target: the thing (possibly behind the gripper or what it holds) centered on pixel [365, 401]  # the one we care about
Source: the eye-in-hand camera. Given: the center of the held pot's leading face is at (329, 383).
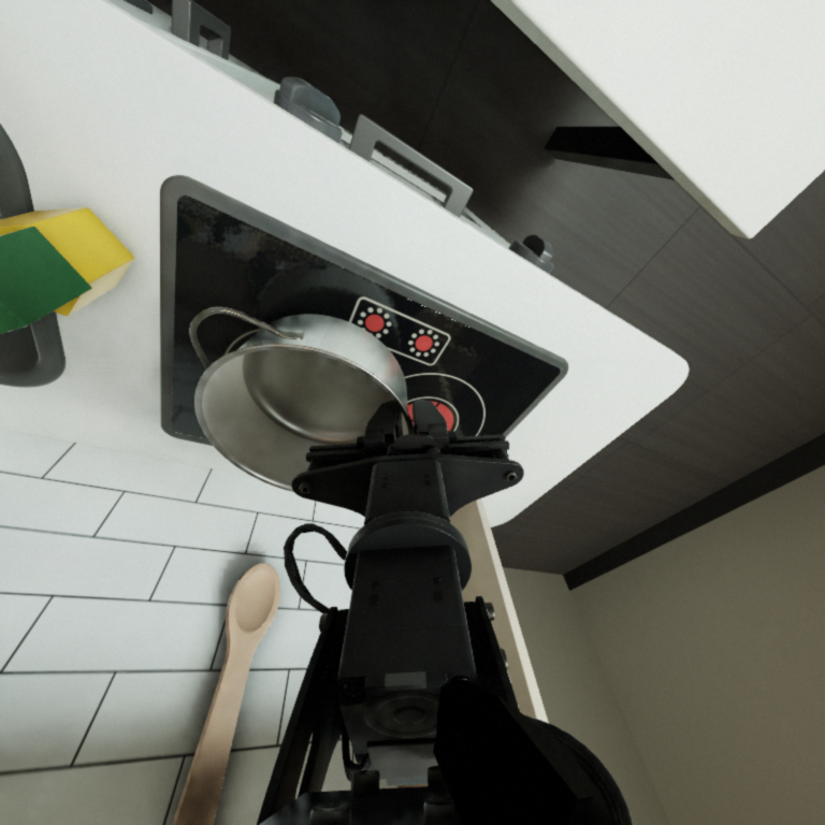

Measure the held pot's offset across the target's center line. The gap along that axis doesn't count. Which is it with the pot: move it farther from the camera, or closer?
Move it farther from the camera, 24.3 mm.

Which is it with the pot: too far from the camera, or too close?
Too close to the camera, 24.3 mm.

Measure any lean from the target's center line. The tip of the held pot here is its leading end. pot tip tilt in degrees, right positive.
7.1

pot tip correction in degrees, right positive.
-7.1

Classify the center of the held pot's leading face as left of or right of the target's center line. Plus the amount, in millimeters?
left, 27.4 mm

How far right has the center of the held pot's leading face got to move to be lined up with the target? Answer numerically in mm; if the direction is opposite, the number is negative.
27.4

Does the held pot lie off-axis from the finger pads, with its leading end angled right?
yes

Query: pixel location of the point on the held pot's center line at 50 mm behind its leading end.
(309, 436)

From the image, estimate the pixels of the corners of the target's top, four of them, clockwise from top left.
(176, 190), (563, 370), (447, 492), (170, 431)

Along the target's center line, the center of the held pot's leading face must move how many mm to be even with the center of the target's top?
13.7 mm

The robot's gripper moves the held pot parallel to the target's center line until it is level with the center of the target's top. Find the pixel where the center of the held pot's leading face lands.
(331, 372)
